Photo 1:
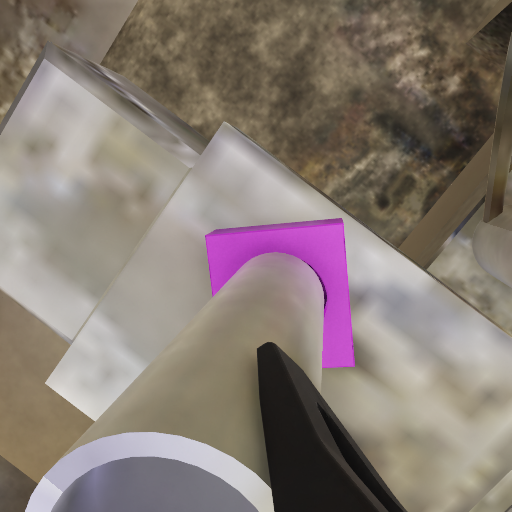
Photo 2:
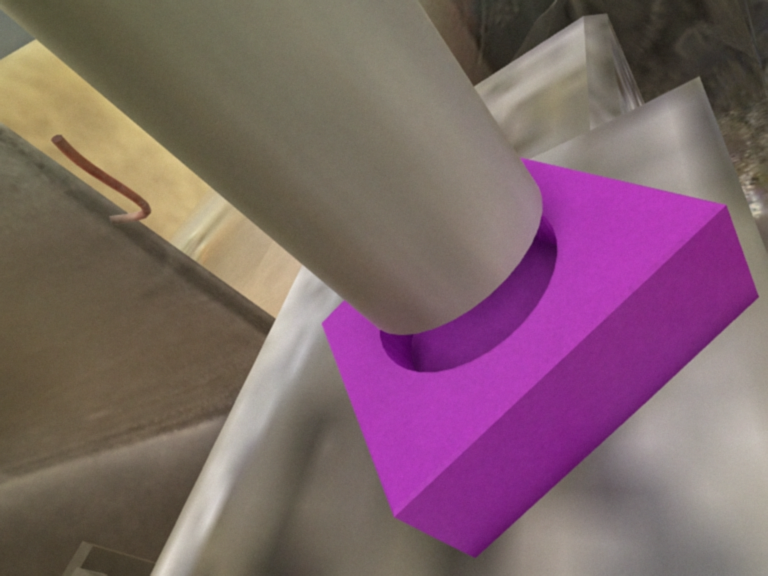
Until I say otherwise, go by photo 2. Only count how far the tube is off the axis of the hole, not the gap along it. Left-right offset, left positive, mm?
-2.8 mm
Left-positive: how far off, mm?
-2.8 mm
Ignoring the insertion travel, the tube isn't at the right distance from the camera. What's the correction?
Bring it closer to the camera.
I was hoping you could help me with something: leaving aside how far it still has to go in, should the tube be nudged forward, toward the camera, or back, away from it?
forward
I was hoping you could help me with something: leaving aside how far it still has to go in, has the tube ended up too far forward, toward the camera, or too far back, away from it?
back
